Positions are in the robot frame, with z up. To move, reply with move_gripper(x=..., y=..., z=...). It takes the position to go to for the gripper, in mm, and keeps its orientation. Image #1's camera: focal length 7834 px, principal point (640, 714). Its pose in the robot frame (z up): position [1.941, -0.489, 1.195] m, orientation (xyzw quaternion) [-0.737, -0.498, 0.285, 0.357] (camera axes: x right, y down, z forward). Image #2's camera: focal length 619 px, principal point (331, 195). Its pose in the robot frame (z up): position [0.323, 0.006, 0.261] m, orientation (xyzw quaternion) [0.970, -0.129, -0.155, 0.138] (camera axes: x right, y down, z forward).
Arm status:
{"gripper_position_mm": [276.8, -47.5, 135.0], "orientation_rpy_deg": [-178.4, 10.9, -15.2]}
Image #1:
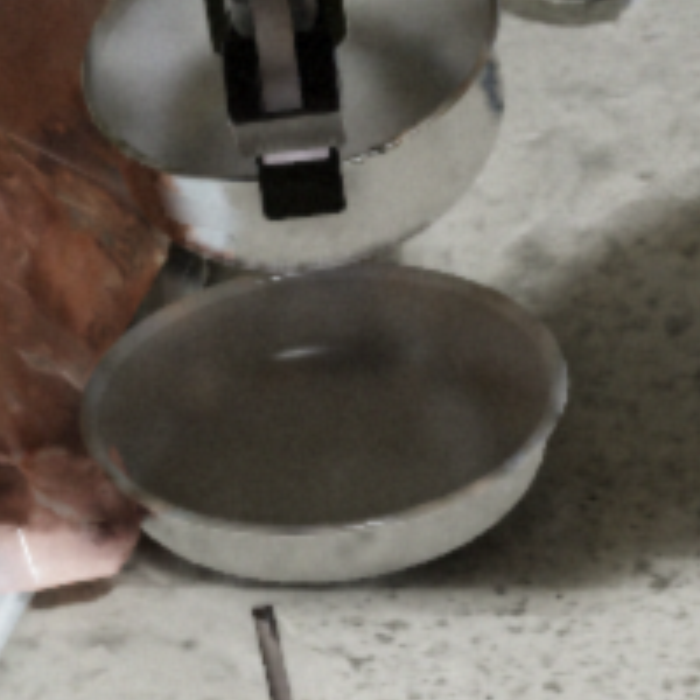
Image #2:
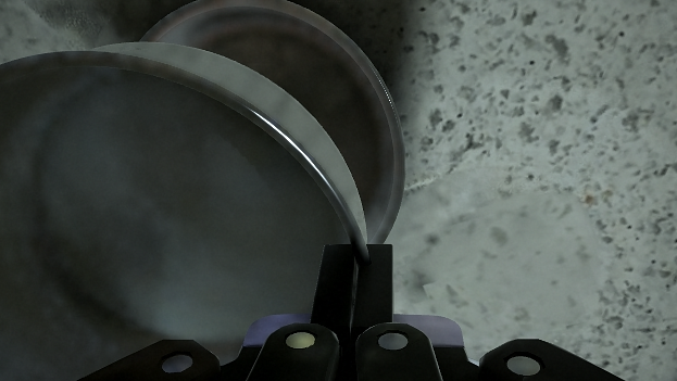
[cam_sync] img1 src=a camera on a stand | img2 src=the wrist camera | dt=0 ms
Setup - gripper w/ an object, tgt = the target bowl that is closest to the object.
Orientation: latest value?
[-178.4, 10.9, -15.2]

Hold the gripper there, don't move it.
move_gripper(x=276.8, y=-47.5, z=135.0)
